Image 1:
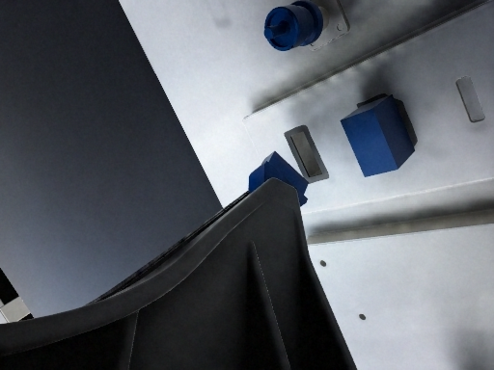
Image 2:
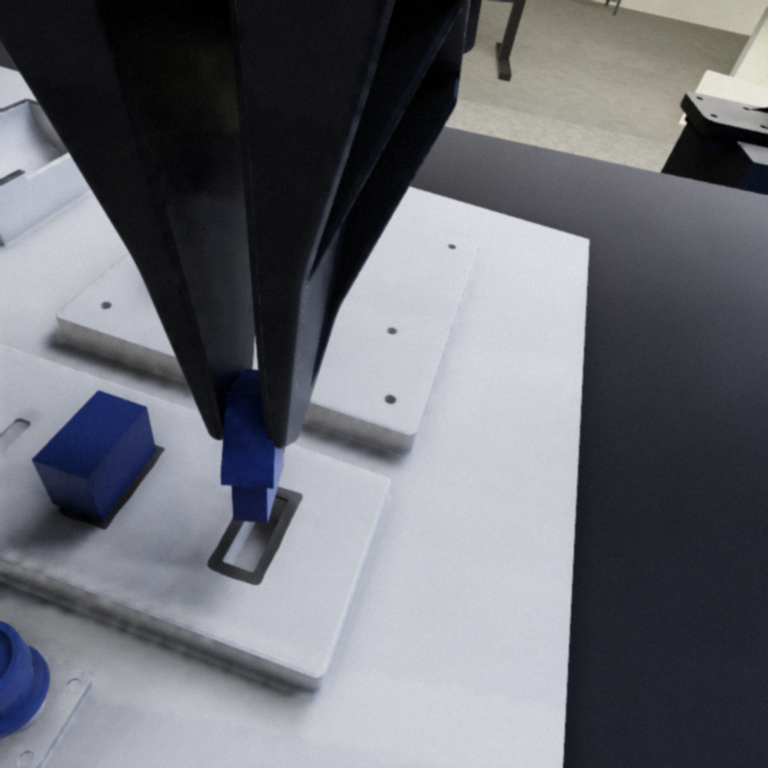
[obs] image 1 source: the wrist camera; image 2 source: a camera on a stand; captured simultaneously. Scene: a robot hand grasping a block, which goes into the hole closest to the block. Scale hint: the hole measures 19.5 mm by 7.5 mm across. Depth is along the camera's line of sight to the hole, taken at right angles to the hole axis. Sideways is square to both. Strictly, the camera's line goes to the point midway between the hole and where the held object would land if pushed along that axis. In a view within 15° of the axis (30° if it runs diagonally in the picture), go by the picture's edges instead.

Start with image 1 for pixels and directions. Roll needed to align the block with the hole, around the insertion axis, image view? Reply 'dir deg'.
cw 14
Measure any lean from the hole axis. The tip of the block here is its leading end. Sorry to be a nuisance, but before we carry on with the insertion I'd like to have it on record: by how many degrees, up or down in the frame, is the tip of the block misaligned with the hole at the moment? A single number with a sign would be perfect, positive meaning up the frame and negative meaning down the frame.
+18°
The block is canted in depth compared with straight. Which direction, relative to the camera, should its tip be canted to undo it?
Toward the camera
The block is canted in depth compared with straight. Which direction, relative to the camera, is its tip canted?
Away from the camera
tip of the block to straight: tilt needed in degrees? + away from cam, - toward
-5°
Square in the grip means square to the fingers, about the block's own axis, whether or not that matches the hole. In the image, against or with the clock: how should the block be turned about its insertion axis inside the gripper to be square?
with the clock
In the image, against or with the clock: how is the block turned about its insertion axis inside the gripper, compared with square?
against the clock
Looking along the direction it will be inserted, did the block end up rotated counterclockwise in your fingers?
Yes
